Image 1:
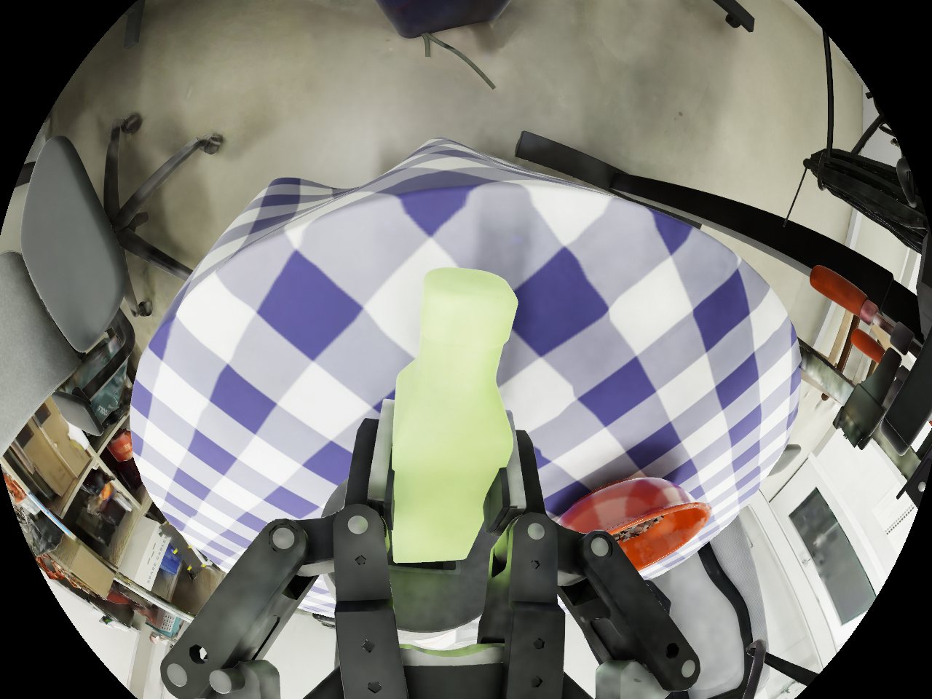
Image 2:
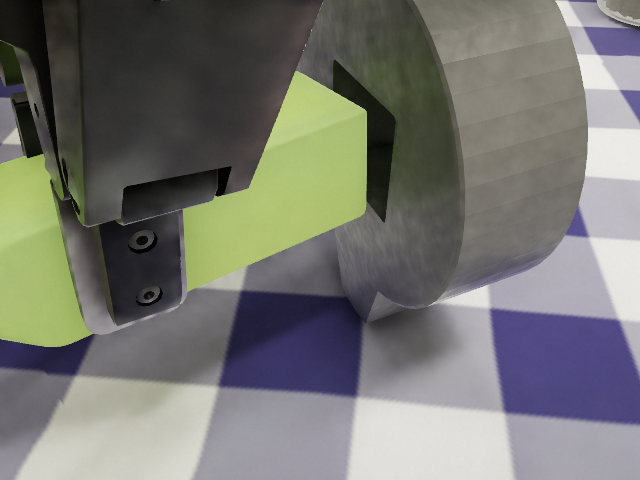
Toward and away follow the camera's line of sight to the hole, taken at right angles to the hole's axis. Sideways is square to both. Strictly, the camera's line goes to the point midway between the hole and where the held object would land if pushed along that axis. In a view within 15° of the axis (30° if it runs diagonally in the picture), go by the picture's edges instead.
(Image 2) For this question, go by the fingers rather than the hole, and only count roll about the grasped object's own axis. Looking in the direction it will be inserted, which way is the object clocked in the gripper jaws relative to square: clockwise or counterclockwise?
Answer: Counterclockwise
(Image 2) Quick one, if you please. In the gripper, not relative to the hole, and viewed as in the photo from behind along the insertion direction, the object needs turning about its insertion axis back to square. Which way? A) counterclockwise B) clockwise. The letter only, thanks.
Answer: B
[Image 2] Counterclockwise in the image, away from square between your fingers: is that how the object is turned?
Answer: Yes
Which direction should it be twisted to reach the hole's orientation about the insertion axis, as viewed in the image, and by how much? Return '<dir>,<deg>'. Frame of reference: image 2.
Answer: clockwise,5
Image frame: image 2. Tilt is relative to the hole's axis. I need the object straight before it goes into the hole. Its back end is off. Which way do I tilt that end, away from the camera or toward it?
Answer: Away from the camera.
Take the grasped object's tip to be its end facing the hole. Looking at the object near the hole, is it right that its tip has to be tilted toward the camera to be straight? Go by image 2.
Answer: Yes
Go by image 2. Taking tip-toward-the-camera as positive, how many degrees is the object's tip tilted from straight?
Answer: -7 degrees
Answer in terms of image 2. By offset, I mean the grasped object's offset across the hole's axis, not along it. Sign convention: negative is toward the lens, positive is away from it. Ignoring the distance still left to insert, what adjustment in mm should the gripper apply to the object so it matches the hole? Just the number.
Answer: -1
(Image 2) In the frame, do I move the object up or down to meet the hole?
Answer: down
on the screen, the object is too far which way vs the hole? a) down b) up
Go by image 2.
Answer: b
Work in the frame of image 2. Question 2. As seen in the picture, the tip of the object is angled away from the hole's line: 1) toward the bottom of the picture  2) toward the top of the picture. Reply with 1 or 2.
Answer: 2
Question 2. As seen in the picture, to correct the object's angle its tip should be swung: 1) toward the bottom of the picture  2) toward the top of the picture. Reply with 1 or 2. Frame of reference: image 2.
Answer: 1
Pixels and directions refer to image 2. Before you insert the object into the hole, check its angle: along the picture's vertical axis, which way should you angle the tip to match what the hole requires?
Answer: Down
